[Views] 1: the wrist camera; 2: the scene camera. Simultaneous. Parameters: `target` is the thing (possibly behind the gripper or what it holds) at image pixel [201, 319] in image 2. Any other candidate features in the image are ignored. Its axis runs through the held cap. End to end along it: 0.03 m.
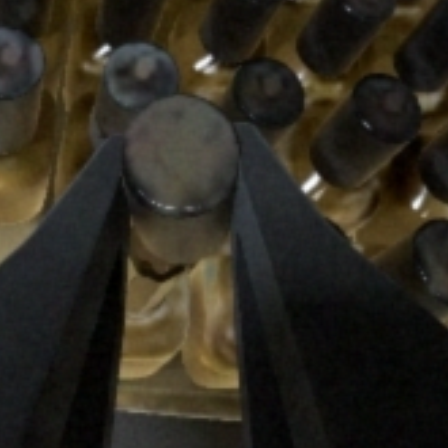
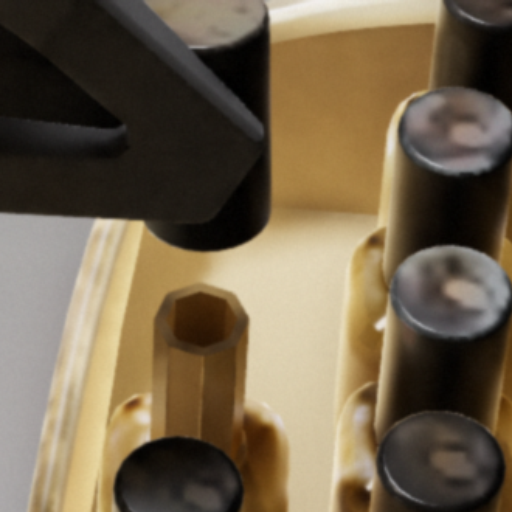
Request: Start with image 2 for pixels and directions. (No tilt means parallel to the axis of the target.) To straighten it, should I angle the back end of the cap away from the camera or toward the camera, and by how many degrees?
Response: Toward the camera, 12.5 degrees
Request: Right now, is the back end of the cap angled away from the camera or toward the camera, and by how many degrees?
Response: Away from the camera, 12.5 degrees
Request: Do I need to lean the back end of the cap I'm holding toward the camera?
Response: Yes.
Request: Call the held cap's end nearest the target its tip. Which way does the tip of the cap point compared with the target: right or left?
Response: Right
